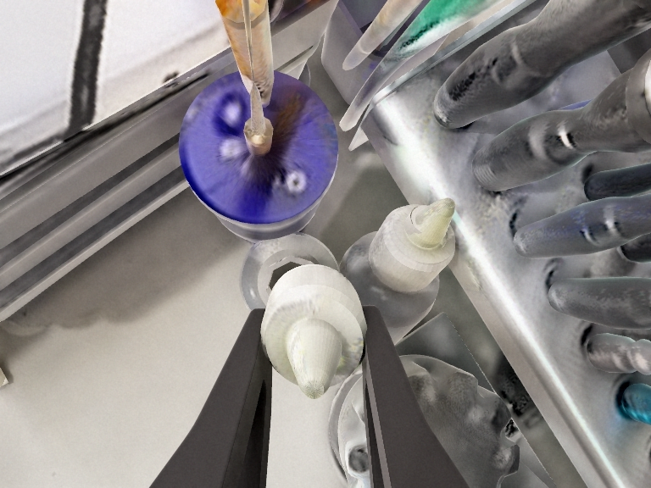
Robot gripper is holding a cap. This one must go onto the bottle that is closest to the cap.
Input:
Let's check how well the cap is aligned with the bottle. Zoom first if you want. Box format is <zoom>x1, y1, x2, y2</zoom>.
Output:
<zoom>190, 210, 390, 410</zoom>
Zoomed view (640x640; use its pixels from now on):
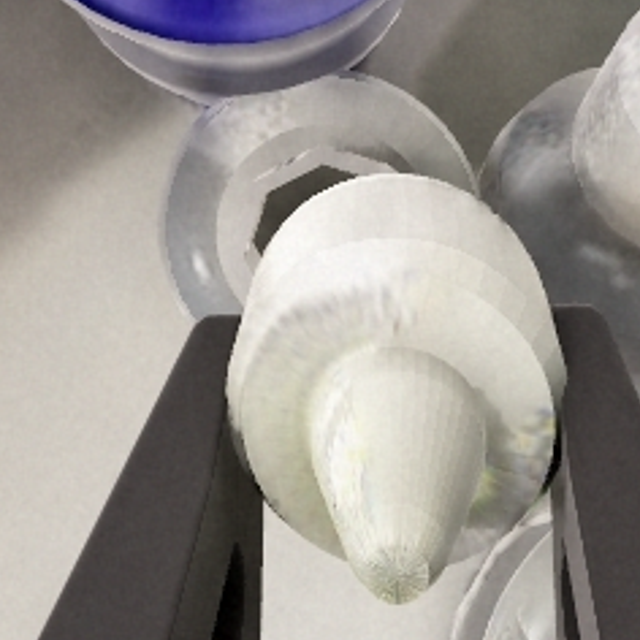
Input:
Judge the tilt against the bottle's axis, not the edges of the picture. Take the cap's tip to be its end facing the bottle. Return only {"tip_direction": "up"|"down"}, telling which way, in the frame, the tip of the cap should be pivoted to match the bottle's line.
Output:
{"tip_direction": "down"}
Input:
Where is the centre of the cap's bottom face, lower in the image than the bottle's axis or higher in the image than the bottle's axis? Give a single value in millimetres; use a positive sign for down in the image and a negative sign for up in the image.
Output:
3.3
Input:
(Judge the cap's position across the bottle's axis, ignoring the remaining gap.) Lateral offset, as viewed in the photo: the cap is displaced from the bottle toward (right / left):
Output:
Right
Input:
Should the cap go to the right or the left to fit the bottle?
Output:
It should go to the left.
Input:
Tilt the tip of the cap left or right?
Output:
Left
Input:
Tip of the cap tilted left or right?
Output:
Right
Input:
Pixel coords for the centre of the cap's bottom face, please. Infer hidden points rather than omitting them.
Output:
(397, 315)
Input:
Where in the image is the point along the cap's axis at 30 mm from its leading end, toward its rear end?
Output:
(386, 486)
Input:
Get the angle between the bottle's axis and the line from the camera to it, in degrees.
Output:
5°
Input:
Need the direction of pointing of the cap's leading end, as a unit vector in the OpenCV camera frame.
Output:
[0.00, -0.20, 0.98]
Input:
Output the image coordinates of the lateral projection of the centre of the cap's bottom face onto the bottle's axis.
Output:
(330, 272)
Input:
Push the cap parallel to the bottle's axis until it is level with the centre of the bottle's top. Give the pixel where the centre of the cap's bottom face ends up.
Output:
(387, 287)
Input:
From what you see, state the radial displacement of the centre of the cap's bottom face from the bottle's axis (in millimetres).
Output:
6.1 mm
